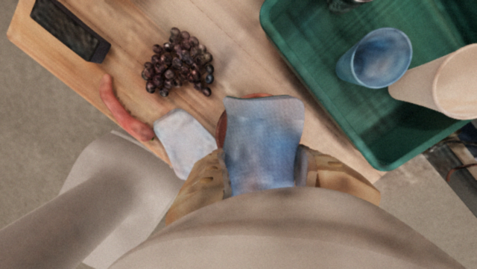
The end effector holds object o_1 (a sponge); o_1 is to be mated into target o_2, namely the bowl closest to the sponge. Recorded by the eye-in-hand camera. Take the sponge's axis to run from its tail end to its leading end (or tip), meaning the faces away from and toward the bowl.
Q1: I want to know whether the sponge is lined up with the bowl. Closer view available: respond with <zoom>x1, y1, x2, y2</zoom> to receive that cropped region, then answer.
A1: <zoom>150, 79, 340, 269</zoom>
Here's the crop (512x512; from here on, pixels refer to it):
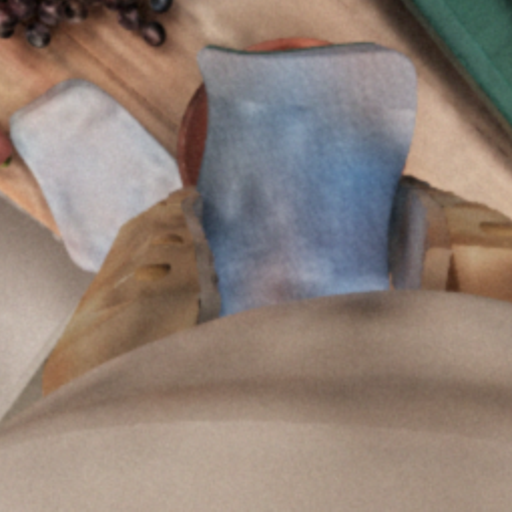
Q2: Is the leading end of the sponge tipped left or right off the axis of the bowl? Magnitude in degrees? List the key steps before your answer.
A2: Leading end at (295, 197)
30 mm back along its center line: (297, 233)
If it were straight, that would be at (298, 228)
The difference has a component of 1.3 px left
At about 3.06 px/mm, that's 1.3 / 3.06 = 0.4 mm
Its tail end leans asin(0.4 / 30) = 1° that way, so its leading end points right
=> right, 1°
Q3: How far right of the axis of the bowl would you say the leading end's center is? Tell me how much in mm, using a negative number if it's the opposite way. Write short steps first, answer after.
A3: Leading end at (295, 197), bowl at (289, 155)
Gap along the axis ≈ 124.3 mm
Pushed straight in, it lands at (288, 132)
Its miss has a component of 1.9 px left
Scale that way ≈ 1.54 px/mm
Offset = 1.9 / 1.54 = 1.2 mm
=> -1.2
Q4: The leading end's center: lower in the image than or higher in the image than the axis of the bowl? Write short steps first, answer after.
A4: Leading end at (295, 197), bowl at (289, 155)
Gap along the axis ≈ 124.3 mm
Pushed straight in, it lands at (288, 132)
Its miss has a component of 22.2 px up in the image
Scale that way ≈ 1.5 px/mm
Offset = 22.2 / 1.5 = 14.8 mm
=> higher
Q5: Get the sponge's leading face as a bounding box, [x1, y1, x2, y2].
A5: [203, 42, 399, 329]
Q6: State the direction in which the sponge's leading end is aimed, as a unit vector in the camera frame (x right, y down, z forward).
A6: [0.09, -0.29, 0.95]
